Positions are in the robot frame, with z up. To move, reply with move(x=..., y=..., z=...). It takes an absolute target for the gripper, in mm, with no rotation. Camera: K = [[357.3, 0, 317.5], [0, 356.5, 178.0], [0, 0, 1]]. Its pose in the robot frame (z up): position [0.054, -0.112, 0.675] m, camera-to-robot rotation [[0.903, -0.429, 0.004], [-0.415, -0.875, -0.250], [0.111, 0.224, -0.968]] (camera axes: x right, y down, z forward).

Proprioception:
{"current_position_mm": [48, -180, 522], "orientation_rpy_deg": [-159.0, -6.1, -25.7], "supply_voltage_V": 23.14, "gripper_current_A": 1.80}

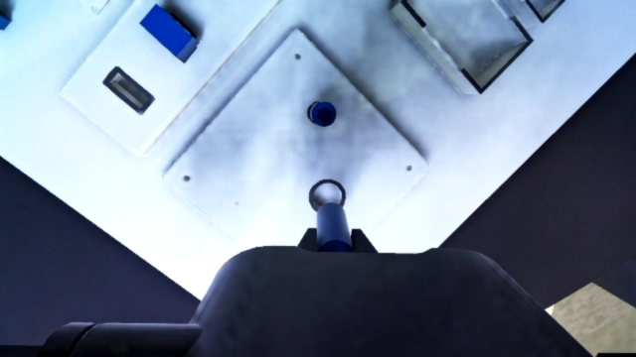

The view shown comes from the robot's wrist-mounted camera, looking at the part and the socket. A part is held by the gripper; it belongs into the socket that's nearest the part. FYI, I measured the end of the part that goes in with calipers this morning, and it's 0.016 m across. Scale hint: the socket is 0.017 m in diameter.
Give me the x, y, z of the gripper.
[48, -180, 522]
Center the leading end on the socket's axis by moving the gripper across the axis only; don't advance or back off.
move(x=51, y=-175, z=522)
